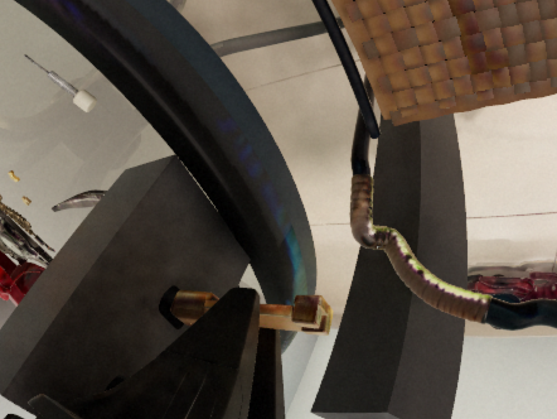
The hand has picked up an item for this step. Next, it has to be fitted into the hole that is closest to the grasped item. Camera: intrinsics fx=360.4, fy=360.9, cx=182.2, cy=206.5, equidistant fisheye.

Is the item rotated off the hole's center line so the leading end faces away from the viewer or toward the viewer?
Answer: Toward

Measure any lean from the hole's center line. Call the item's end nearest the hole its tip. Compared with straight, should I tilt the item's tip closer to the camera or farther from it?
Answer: Farther from the camera.

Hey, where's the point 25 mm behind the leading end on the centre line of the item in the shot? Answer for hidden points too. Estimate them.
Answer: (229, 313)

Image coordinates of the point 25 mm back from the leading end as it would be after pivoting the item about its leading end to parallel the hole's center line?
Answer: (226, 313)

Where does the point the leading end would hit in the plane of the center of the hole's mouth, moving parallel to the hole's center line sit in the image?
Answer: (175, 306)

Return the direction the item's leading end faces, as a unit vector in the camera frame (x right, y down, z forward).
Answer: [-0.75, 0.09, 0.66]

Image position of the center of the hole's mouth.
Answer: (175, 307)

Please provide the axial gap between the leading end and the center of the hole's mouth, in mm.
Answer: 3

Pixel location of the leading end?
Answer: (180, 307)

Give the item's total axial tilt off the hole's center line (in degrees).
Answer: 5
